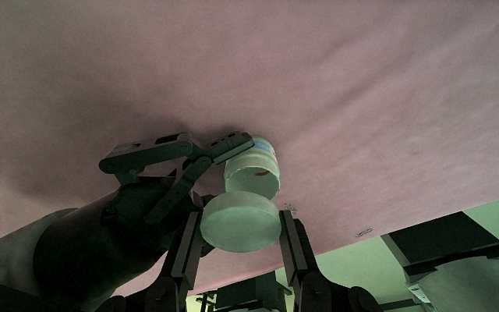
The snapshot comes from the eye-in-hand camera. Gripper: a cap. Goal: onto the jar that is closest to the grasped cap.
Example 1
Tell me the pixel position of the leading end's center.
(240, 216)
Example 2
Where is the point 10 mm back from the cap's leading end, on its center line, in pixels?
(240, 228)
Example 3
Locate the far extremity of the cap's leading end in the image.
(241, 236)
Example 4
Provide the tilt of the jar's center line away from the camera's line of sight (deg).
44.8
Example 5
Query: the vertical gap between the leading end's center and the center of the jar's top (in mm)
21.5
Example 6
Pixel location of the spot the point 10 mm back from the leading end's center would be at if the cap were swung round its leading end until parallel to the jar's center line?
(240, 228)
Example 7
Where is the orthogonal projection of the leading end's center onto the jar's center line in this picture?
(252, 209)
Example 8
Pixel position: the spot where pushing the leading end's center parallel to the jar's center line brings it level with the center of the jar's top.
(241, 194)
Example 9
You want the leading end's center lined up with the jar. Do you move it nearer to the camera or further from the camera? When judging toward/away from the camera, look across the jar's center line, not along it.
Nearer
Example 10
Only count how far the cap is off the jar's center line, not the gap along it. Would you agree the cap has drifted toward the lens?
No
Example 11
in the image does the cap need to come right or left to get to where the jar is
right
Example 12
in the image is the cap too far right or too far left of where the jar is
too far left
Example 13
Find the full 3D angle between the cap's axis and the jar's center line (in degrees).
0.7
